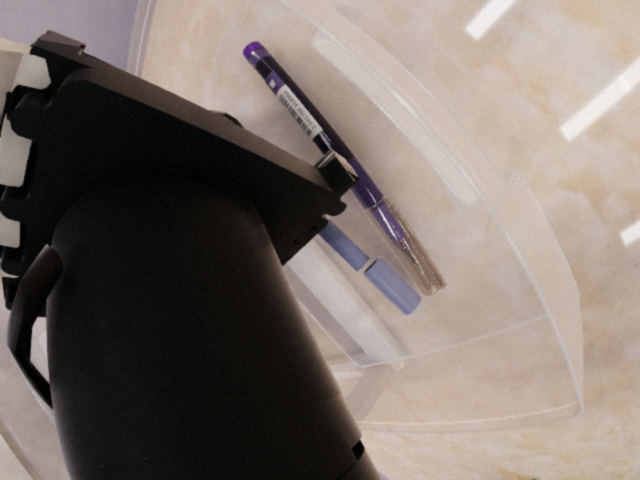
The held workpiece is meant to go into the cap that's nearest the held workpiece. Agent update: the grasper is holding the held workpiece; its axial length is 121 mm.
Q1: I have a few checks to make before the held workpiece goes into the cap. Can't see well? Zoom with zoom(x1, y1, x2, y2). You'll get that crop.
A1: zoom(310, 200, 410, 300)
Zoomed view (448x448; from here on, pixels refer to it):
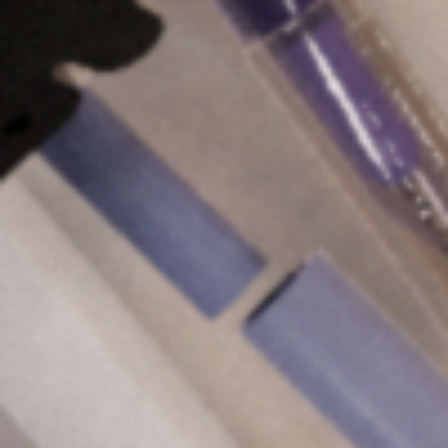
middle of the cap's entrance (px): (274, 293)
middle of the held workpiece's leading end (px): (240, 291)
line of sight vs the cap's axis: 86 deg
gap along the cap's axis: 3 mm
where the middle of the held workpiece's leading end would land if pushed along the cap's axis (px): (259, 310)
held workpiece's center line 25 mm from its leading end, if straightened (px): (73, 128)

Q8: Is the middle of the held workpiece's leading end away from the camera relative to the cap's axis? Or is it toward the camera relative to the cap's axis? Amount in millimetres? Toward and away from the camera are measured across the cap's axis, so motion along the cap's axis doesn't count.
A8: Unclear from this view: probably between 10 mm toward and 18 mm away. I'd look again from closer, or from another side.
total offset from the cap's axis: 3 mm
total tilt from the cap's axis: 1 deg
